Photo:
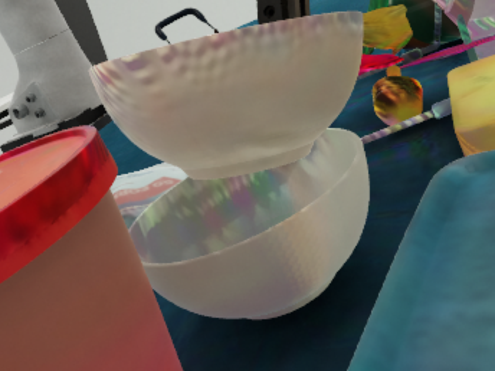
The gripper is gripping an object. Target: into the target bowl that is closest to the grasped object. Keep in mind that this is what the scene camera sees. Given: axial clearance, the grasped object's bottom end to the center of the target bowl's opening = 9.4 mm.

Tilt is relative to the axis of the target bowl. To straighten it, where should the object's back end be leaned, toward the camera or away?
It should be leaned toward the camera.

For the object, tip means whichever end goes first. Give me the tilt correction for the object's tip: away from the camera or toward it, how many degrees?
Away from the camera, 10°

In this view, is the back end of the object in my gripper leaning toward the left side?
No

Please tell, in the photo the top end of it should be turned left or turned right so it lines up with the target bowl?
left

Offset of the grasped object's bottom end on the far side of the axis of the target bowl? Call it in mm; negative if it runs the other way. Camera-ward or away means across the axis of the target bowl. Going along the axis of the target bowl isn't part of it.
-4.1

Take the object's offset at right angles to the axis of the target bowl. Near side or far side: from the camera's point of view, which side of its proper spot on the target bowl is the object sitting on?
Near side

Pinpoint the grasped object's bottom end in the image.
(249, 165)

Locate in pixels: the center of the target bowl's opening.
(237, 189)

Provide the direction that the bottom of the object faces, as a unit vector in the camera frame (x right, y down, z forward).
[0.22, 0.96, 0.14]

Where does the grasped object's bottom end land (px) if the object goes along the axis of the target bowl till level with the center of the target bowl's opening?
(258, 183)
